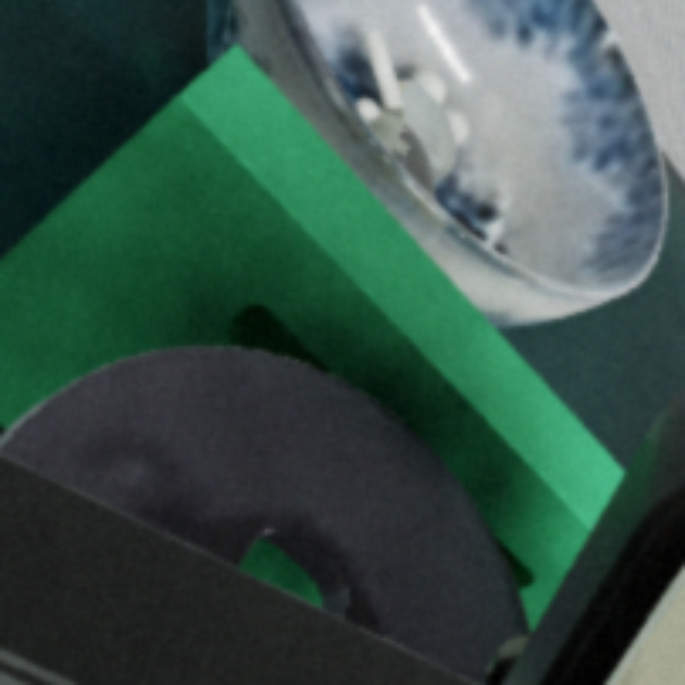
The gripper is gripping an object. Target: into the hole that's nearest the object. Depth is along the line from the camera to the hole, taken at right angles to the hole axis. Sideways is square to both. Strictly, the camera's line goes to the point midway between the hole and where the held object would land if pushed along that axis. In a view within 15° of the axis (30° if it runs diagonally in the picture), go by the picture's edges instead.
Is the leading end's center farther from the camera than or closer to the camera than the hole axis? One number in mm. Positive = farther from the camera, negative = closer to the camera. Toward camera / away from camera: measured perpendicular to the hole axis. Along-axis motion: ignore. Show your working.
Leading end at (417, 450), hole at (387, 462)
Gap along the axis ≈ 3.2 mm
Pushed straight in, it lands at (424, 437)
Its miss has a component of 38.4 px closer to the camera
Scale that way ≈ 4.7 px/mm
Offset = 38.4 / 4.7 = 8.2 mm
So: -8.2
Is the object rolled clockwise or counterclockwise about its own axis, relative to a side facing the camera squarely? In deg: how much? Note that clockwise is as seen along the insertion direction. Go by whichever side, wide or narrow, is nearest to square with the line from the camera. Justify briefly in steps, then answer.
Across its leading end, its midline runs from (365, 398) to (466, 500)
Square to the camera, that would run from (350, 413) to (482, 486)
So it's rolled about 24° clockwise
So: 24° clockwise
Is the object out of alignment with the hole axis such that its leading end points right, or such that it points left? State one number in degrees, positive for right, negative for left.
1
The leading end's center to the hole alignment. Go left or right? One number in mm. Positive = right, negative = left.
-3.1
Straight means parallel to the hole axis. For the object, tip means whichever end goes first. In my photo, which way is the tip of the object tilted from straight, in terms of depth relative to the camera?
Toward the camera
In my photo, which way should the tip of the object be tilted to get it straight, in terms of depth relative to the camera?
Away from the camera
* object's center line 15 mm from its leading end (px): (378, 518)
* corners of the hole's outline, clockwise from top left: (216, 329), (257, 299), (540, 580), (498, 600)
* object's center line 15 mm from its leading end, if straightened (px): (382, 515)
